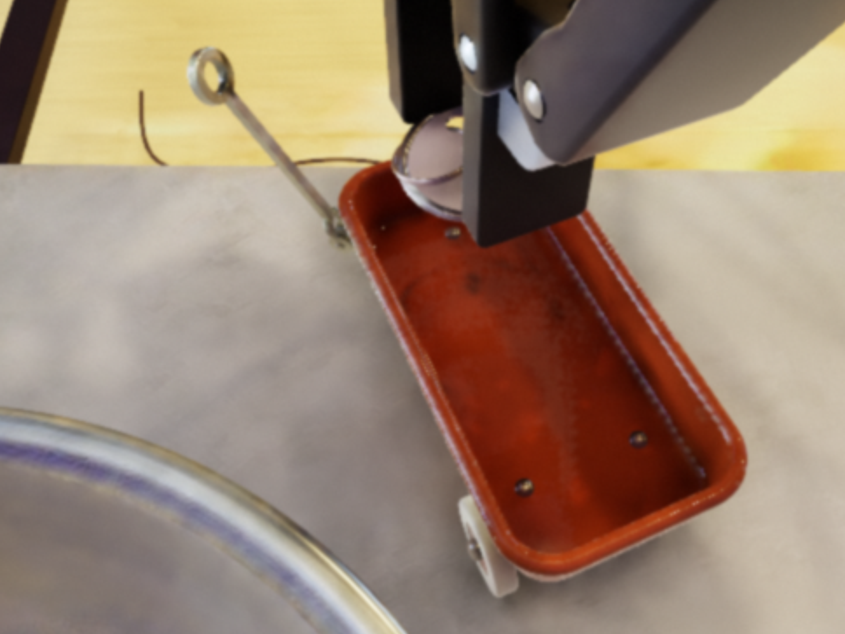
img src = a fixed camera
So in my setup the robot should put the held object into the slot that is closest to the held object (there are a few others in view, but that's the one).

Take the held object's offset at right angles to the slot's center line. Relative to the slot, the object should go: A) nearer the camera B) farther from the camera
A
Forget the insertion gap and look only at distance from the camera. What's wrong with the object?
Too far from the camera.
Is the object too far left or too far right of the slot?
left
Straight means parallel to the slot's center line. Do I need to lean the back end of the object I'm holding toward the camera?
No.
